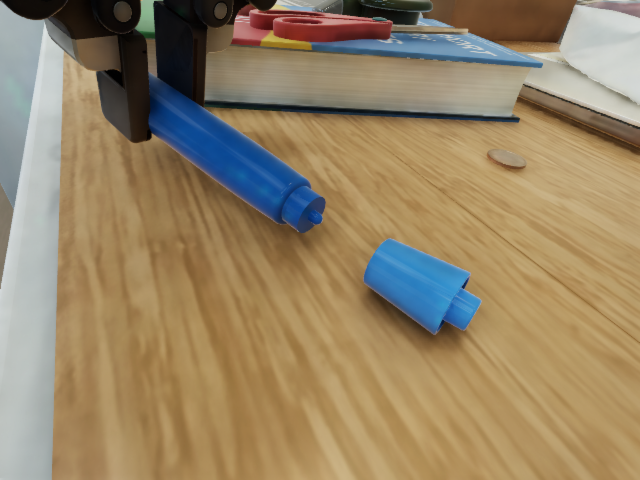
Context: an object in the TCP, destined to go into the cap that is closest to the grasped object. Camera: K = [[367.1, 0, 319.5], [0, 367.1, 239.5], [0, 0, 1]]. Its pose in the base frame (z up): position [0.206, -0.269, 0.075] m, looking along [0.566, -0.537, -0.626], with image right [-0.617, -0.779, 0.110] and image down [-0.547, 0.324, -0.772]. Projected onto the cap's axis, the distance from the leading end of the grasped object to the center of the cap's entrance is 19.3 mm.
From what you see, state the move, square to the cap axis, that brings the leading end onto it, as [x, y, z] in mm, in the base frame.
[0.3, -1.2, -3.4]
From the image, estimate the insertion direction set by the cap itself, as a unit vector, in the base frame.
[-0.97, -0.23, 0.00]
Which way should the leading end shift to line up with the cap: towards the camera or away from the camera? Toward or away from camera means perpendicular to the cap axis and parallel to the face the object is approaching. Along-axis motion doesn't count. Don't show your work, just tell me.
away
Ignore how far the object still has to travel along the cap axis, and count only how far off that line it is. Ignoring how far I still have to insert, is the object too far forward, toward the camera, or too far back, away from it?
It's too far forward.
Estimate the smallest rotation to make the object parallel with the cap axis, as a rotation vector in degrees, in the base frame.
[-1, 6, 1]
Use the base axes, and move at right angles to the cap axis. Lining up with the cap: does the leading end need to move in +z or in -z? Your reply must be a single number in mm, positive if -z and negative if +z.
3.4
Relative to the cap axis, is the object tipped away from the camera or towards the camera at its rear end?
towards
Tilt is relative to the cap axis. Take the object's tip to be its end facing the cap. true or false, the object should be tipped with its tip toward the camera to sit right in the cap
true
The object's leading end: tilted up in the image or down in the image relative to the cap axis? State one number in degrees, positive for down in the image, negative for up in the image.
5
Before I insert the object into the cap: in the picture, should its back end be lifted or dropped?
Dropped
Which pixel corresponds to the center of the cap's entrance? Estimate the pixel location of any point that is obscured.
(377, 261)
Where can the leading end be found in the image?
(321, 222)
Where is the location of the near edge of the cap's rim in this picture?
(371, 257)
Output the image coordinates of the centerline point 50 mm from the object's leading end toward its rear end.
(210, 144)
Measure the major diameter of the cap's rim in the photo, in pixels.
47 px
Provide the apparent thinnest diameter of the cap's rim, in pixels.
13 px
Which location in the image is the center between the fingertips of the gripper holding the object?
(155, 121)
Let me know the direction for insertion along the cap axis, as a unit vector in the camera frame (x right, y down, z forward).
[0.78, 0.46, -0.43]
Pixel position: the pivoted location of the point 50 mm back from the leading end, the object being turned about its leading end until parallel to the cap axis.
(208, 158)
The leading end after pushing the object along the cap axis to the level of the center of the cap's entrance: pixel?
(378, 254)
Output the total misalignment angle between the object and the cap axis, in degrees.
6°
